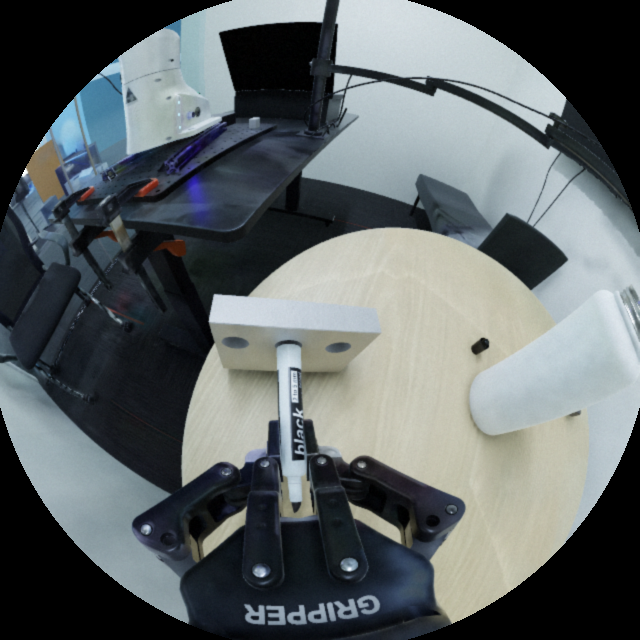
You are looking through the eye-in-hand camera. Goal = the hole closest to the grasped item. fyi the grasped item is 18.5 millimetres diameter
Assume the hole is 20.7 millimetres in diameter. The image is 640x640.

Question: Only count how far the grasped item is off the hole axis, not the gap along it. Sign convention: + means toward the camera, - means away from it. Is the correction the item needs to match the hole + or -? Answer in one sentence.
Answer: The correction is +.
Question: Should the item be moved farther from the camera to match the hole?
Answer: No
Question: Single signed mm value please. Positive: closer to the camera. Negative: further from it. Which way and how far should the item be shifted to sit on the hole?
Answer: 3
